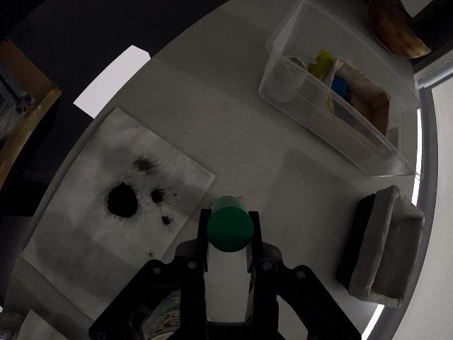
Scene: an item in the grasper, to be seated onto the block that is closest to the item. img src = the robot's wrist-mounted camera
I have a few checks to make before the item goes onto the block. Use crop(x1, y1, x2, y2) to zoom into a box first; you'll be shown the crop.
crop(170, 160, 290, 280)
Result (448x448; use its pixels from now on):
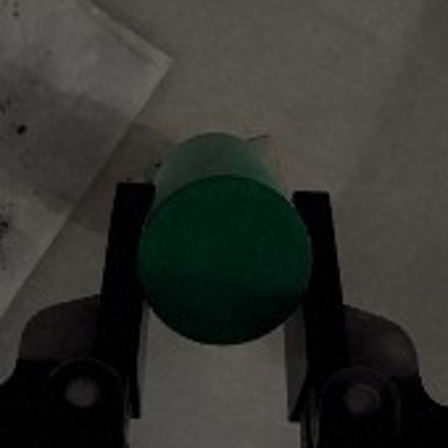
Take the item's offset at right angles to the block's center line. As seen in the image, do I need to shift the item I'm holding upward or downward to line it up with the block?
downward
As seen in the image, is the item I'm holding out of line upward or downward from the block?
upward
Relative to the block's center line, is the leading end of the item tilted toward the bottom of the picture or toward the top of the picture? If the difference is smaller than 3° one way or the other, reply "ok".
up
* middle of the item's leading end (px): (214, 192)
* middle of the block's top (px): (230, 206)
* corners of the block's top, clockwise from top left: (155, 163), (271, 132), (302, 247), (187, 282)
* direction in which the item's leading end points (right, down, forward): [-0.03, -0.01, 1.00]
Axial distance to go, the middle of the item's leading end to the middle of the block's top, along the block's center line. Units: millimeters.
Hard to tell when looking along the axis: probably 0 to 16 mm. A look from the side would help.
